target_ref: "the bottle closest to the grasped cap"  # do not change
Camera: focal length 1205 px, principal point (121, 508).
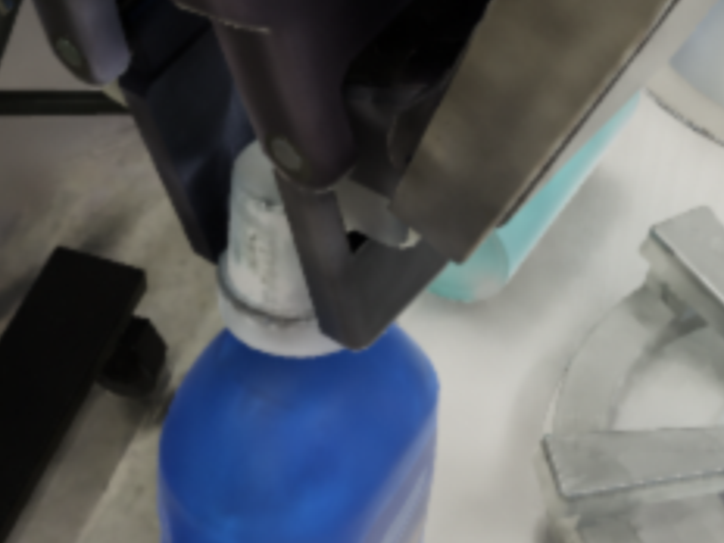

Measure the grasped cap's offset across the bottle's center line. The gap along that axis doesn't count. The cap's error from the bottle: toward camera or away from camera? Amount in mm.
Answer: Away from camera, 5.6 mm.
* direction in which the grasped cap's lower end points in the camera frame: [0.12, 0.63, 0.77]
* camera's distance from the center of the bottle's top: 19.1 cm
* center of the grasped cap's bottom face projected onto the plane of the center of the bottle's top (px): (301, 329)
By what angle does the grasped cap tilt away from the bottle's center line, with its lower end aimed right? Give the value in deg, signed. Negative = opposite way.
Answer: 2
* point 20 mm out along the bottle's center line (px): (291, 271)
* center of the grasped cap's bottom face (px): (302, 300)
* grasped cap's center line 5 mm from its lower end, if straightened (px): (303, 278)
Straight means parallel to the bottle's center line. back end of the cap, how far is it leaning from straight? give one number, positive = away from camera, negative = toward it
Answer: +9°
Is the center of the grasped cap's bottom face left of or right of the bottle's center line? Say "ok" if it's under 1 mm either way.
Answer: right
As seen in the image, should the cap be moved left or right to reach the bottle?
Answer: Left
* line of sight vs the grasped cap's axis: 49°
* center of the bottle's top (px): (289, 357)
